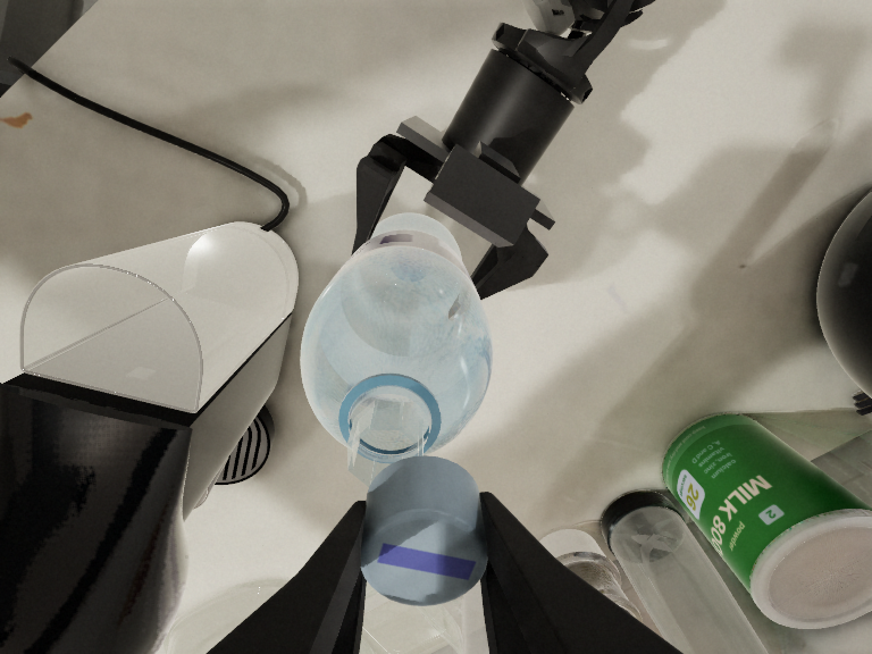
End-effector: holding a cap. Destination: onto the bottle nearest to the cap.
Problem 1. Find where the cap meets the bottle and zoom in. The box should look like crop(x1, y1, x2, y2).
crop(310, 360, 560, 610)
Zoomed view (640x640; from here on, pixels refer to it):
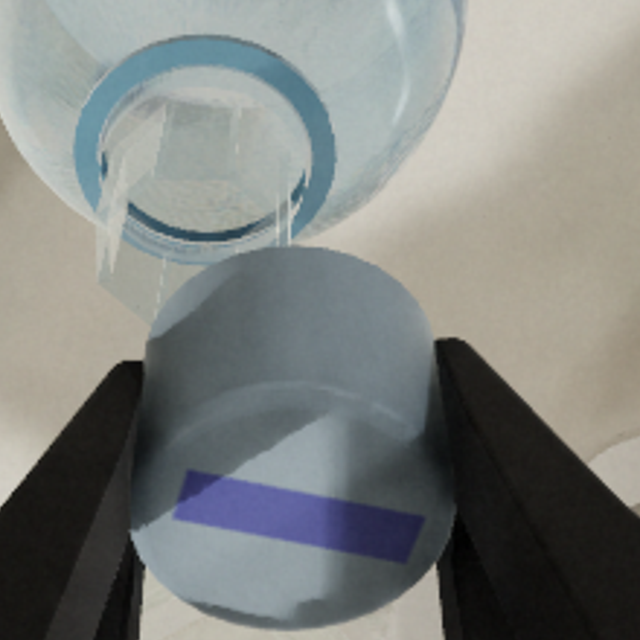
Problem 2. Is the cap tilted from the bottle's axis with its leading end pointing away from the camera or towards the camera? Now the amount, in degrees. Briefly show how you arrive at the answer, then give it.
If it were straight, the cap would be seen about 42° from end-on
It's seen about 43° from end-on
Its tail end leans 43 - 42 = 1° away from the camera, so its leading end points towards the camera
=> 1 deg towards
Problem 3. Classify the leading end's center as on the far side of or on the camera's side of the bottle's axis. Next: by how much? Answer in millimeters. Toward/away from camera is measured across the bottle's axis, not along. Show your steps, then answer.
Leading end at x=291, y=366, bottle at x=193, y=251
Gap along the axis ≈ 15.2 mm
Pushed straight on, it lands at x=290, y=266
Its miss has a component of 10.8 px away from the camera
Scale that way ≈ 7.57 px/mm
Offset = 10.8 / 7.57 = 1.4 mm
=> 1.4 mm to the far side
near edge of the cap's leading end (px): x=301, y=245
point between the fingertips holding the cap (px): x=289, y=403
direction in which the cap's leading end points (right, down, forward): [-0.04, -0.35, 0.93]
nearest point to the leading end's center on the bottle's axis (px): x=180, y=350
